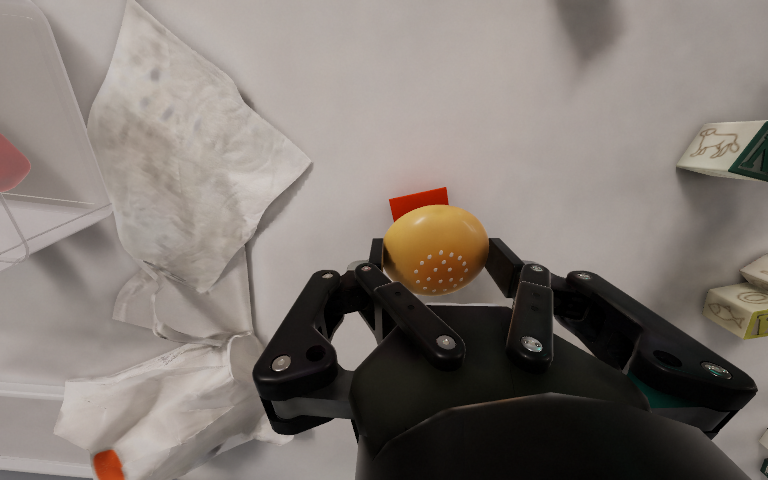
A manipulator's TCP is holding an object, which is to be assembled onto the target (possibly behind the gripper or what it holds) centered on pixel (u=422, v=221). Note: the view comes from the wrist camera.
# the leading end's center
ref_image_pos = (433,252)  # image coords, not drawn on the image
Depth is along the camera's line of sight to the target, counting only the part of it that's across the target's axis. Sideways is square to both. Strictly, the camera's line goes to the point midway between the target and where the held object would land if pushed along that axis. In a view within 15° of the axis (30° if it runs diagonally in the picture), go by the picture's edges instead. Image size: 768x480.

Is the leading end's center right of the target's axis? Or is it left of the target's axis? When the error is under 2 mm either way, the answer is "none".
none
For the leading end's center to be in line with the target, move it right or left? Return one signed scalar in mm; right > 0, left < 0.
-0.8
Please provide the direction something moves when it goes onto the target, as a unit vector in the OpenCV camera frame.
[0.05, -0.39, 0.92]
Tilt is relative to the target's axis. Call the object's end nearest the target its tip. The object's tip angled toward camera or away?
toward
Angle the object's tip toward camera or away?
away
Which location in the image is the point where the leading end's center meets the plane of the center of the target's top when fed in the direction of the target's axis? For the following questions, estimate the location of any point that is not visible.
(431,247)
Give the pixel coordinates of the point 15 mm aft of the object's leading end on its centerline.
(437,266)
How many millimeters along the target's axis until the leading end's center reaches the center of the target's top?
8.1 mm
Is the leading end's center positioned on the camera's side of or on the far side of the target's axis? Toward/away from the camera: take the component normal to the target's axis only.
Far side
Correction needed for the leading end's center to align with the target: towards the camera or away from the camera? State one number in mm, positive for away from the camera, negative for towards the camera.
-21.6
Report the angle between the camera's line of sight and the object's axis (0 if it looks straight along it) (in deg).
38°
